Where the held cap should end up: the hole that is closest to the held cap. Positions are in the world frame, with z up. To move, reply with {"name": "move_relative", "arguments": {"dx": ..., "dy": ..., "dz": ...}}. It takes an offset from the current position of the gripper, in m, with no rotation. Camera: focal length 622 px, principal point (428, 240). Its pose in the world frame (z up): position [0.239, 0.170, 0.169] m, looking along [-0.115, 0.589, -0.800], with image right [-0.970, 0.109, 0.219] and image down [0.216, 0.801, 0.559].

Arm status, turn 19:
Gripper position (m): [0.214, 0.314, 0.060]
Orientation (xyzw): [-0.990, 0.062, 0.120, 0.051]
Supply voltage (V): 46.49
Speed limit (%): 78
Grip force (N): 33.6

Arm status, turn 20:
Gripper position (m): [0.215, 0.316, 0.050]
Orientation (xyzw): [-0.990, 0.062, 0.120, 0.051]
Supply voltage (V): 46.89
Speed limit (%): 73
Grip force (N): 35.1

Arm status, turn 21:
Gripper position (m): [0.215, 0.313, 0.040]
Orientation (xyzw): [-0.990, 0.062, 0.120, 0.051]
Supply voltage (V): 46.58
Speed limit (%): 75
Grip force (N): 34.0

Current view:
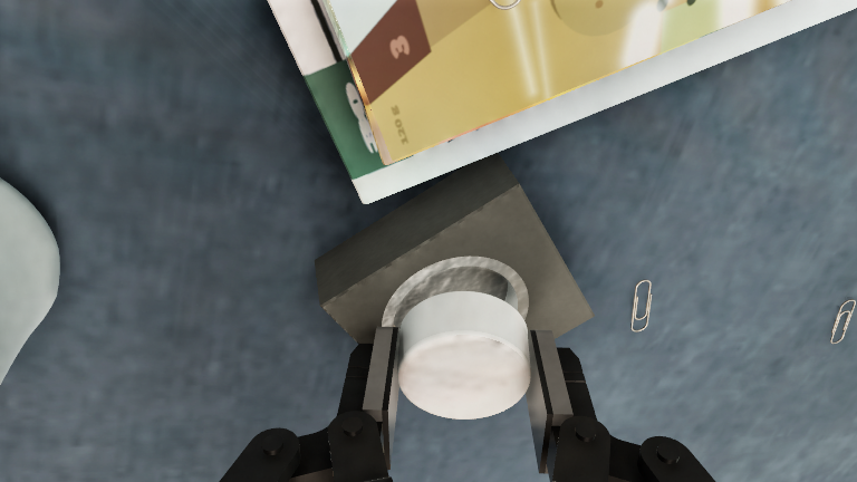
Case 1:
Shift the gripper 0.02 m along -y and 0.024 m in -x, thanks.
{"name": "move_relative", "arguments": {"dx": -0.024, "dy": -0.020, "dz": 0.000}}
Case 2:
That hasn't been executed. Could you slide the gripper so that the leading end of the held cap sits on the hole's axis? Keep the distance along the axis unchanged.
{"name": "move_relative", "arguments": {"dx": 0.000, "dy": -0.002, "dz": 0.000}}
